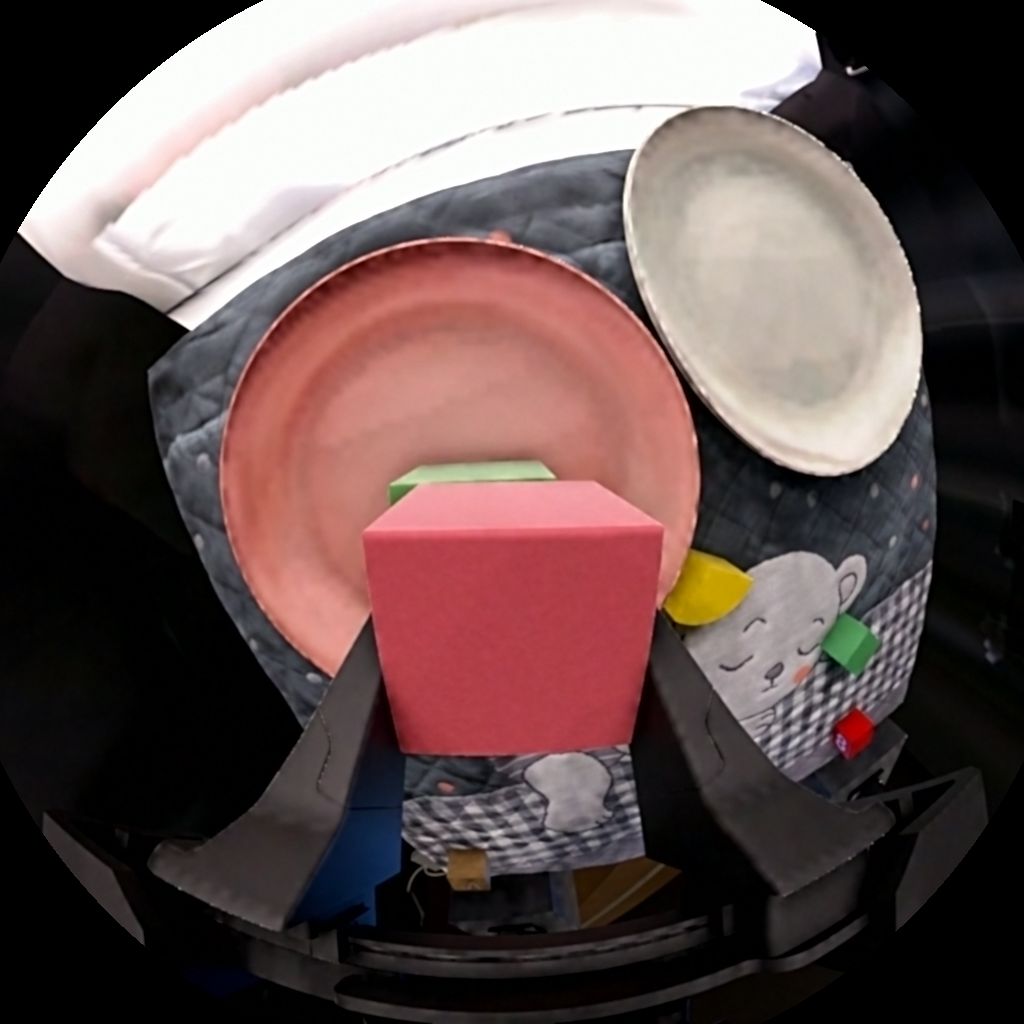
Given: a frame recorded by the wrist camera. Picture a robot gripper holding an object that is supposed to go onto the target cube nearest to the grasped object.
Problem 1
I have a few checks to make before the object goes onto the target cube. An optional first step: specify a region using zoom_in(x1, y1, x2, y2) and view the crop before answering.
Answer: zoom_in(280, 320, 720, 760)
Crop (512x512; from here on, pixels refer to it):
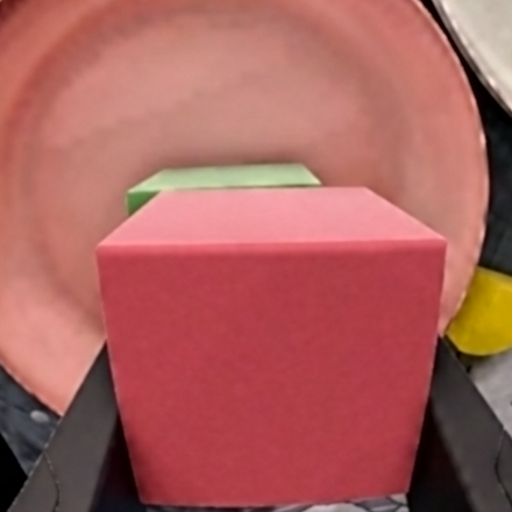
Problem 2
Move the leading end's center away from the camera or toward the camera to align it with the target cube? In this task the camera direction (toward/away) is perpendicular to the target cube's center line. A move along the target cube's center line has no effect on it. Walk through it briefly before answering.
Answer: Leading end at (265, 286), target cube at (227, 282)
Gap along the axis ≈ 3.2 mm
Pushed straight on, it lands at (265, 281)
Its miss has a component of 3.2 px toward the camera
Scale that way ≈ 3.61 px/mm
Offset = 3.2 / 3.61 = 0.9 mm
Answer: away
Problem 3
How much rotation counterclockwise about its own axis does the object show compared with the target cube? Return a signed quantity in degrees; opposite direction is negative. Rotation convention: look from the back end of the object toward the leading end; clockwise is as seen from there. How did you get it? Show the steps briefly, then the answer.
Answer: Across its leading end, its midline runs from (167, 287) to (362, 283)
Matched to the target cube, that would run from (168, 289) to (362, 280)
So it's rolled about 1° clockwise
Answer: -1
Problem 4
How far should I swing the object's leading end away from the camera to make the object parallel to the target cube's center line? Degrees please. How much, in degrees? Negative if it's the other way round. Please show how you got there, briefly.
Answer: If it were straight, the object would be seen about 21° from end-on
It's seen about 21° from end-on
Its back end leans 21 - 21 = 0°
Answer: 0
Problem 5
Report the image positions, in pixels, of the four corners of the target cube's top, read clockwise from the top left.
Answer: (123, 191), (323, 182), (323, 361), (146, 366)
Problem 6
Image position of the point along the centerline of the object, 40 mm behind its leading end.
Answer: (272, 368)
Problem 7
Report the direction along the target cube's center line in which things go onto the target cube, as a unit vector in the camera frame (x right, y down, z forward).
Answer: [-0.03, -0.23, 0.97]
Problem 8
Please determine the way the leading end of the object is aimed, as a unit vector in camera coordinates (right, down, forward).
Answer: [-0.04, -0.23, 0.97]
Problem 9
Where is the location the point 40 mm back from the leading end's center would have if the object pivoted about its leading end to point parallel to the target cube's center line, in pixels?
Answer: (270, 370)
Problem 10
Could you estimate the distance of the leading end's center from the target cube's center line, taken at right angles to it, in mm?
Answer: 9.8 mm
